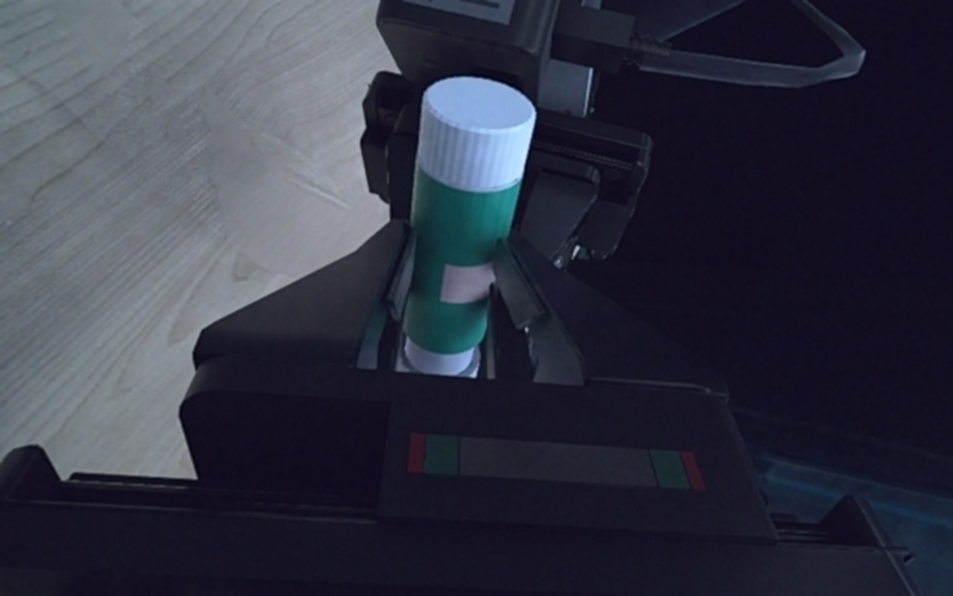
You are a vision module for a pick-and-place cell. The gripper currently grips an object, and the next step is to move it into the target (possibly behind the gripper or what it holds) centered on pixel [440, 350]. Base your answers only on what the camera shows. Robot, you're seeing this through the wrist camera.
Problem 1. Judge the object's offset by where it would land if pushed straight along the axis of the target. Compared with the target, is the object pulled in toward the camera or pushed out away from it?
Pulled in
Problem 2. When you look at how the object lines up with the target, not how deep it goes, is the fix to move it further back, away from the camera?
Yes
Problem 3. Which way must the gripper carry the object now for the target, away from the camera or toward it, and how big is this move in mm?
Away from the camera, 1.8 mm.
